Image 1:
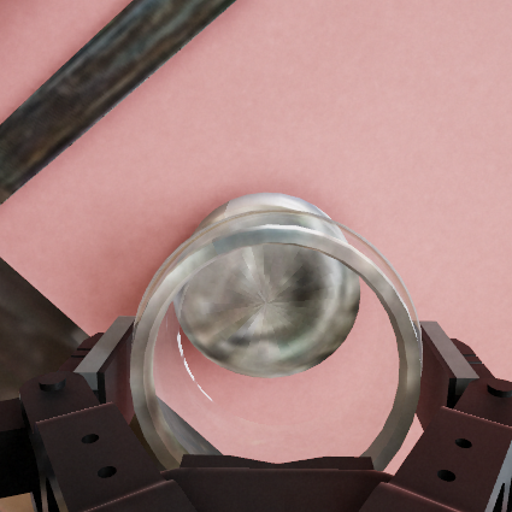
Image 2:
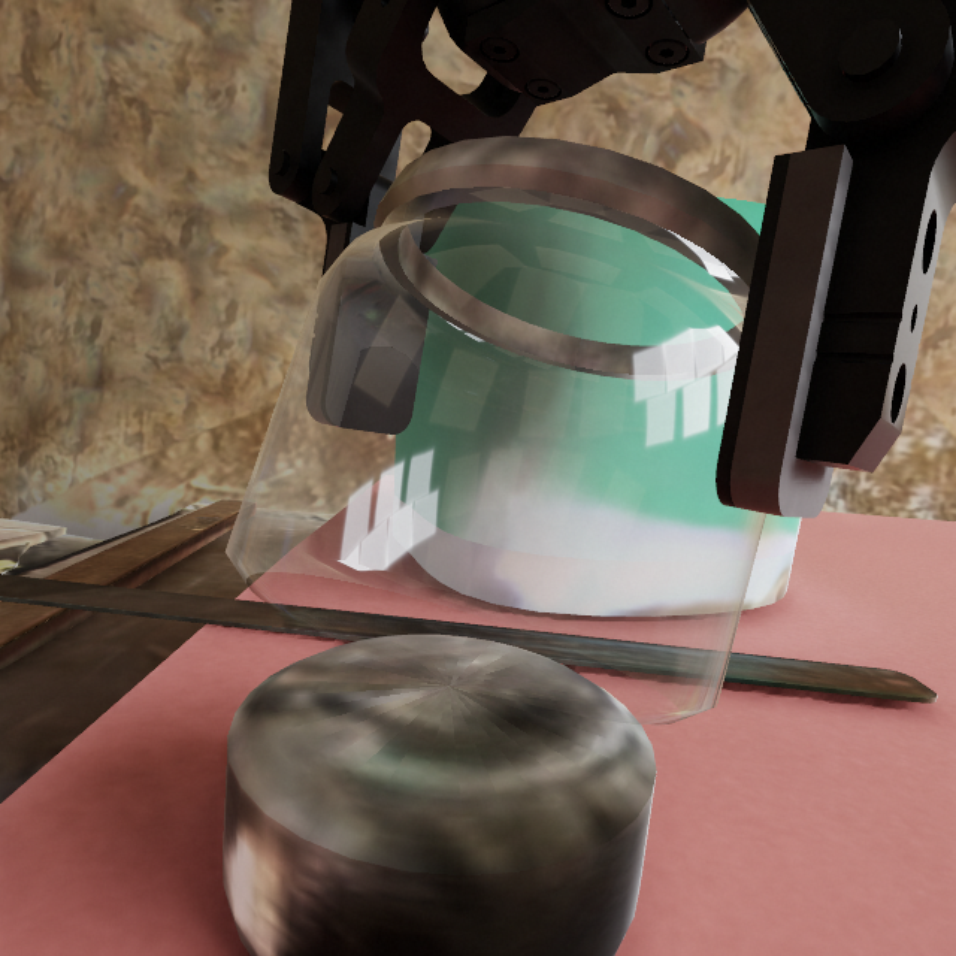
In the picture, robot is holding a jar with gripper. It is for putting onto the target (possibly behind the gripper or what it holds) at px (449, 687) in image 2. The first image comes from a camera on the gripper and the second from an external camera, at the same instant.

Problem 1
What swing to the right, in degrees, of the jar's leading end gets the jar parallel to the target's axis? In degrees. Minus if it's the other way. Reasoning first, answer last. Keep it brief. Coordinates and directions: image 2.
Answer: Leading end at (463, 636)
50 mm back along its center line: (551, 343)
If it were straight, that would be at (494, 314)
The difference has a component of 63.9 px to the right
At about 6.35 px/mm, that's 63.9 / 6.35 = 10.1 mm
Its back end leans asin(10.1 / 50) = 12° that way, so its leading end points to the left
Final answer: 12
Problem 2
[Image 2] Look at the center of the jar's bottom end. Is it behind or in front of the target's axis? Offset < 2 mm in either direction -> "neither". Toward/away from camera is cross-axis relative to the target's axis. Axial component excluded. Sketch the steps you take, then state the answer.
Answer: Image 2: leading end at (463, 636), target at (449, 687)
Image 1: leading end at (279, 327), target at (265, 302)
Let g be the gap along the axis, d the offset away from image 2's camera, and s the offset to the right in image 2
s ≈ 1.5 mm
In image 2 it looks 7.9 mm out along the axis: 0.9 g + 0.44 d = 7.9
In image 1 it looks 7.9 mm out along the axis: 0.42 g - 0.62 d - 0.66 s = 7.9
Solving: g = 11.9 mm, d = -6.3 mm
Final answer: in front
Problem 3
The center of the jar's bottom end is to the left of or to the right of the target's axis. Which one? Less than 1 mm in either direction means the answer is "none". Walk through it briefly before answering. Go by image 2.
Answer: Leading end at (463, 636), target at (449, 687)
Gap along the axis ≈ 11.9 mm
Pushed straight on, it lands at (456, 706)
Its miss has a component of 8.8 px to the right
Scale that way ≈ 6.02 px/mm
Offset = 8.8 / 6.02 = 1.5 mm
Final answer: right
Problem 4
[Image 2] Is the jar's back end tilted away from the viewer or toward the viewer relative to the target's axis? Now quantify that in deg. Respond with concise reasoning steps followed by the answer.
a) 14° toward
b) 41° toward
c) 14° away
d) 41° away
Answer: If it were straight, the jar would be seen about 68° from end-on
It's seen about 82° from end-on
Its back end leans 82 - 68 = 14° away from the viewer, so its leading end points toward the viewer
Final answer: c
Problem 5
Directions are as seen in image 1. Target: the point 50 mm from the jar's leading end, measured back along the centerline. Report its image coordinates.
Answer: (276, 360)
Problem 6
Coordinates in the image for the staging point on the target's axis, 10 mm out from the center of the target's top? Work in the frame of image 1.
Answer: (263, 314)
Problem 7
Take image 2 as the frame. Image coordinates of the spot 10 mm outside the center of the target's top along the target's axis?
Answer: (454, 631)
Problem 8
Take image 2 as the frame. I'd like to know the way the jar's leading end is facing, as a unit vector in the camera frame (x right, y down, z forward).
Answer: [-0.29, 0.95, -0.10]
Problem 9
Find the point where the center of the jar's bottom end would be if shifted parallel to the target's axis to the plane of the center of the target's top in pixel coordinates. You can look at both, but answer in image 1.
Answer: (279, 312)
